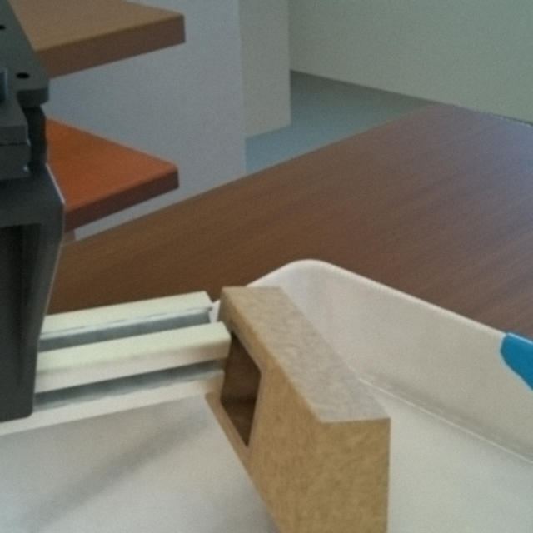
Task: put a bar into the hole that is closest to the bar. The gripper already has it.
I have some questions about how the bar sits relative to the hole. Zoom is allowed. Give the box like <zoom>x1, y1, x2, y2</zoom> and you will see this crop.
<zoom>0, 213, 320, 533</zoom>
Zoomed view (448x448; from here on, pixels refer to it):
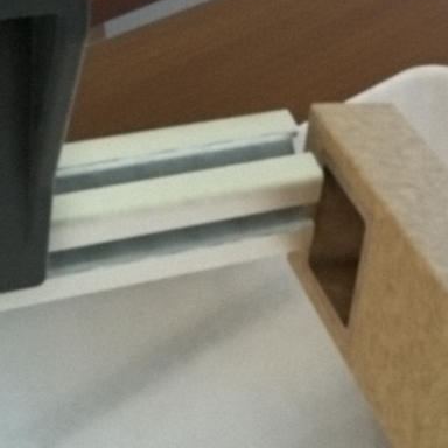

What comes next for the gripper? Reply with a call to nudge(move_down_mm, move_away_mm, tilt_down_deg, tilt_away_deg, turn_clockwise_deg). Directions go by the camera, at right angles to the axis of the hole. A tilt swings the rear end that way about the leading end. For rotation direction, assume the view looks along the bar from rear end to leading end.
nudge(12.9, -8.8, -7, 0, -13)
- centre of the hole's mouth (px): (335, 244)
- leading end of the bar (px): (298, 178)
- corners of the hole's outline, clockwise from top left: (324, 160), (367, 223), (347, 331), (307, 263)
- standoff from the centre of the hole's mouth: 3.7 mm
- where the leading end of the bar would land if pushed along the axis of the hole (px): (316, 177)
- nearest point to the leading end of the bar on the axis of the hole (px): (317, 245)
